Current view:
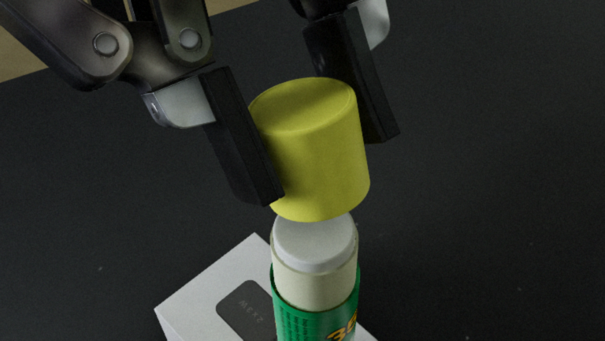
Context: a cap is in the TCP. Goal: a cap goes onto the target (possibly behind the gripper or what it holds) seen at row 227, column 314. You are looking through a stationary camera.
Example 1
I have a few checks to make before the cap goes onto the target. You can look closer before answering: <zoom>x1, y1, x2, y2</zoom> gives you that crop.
<zoom>190, 20, 460, 290</zoom>
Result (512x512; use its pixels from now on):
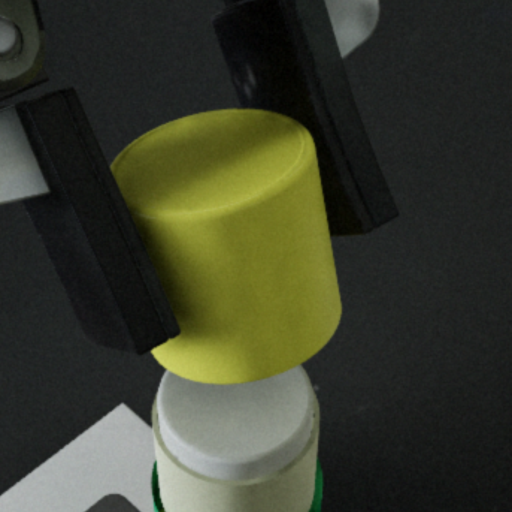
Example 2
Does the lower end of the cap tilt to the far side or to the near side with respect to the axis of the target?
Near side
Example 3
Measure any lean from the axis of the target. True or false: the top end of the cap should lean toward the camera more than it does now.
True
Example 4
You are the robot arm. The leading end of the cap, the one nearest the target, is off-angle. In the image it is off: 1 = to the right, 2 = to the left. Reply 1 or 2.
1
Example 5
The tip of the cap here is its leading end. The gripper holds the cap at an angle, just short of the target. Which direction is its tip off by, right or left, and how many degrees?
Right, 10 degrees
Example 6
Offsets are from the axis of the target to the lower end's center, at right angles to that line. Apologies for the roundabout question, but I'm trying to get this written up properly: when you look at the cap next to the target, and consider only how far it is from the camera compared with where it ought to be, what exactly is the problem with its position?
It's too far from the camera
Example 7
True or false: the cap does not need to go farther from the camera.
True
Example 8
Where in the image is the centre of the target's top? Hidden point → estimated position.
(235, 394)
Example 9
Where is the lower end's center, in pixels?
(243, 319)
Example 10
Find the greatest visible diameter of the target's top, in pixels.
159 px
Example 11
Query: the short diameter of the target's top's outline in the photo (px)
127 px
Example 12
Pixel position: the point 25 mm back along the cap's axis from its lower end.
(213, 181)
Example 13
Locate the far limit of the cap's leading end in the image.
(246, 263)
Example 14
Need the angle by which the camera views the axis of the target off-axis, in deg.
36 deg
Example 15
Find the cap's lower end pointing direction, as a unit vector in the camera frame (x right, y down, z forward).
[0.19, 0.80, 0.57]
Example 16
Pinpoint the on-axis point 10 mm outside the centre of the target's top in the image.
(234, 354)
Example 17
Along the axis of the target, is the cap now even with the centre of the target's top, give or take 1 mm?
No
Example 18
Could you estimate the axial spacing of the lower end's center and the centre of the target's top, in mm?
10.1 mm
